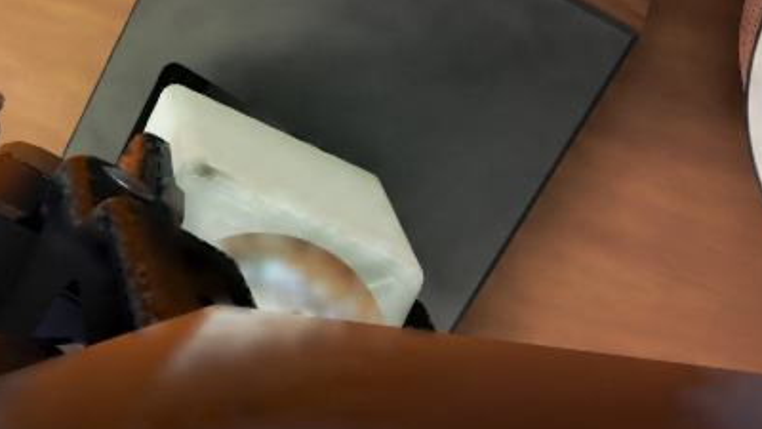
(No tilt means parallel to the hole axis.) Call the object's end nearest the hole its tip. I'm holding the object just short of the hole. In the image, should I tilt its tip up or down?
Up

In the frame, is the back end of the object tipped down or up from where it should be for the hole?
up

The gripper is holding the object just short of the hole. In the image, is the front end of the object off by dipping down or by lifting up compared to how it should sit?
down

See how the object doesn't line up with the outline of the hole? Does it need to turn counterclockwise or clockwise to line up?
clockwise

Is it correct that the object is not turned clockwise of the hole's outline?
Yes

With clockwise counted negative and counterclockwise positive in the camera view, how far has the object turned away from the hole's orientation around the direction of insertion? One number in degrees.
+3°

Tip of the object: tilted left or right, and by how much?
Left by 21°

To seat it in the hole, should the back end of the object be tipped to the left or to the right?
left

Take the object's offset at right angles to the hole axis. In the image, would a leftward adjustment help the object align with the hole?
Yes

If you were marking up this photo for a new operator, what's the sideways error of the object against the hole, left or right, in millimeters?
Right, 4.5 mm

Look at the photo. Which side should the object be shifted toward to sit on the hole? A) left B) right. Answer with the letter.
A

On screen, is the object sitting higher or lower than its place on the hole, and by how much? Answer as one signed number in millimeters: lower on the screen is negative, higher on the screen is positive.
+0.7 mm

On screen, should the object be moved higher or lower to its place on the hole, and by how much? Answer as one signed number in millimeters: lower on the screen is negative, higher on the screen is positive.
-0.7 mm
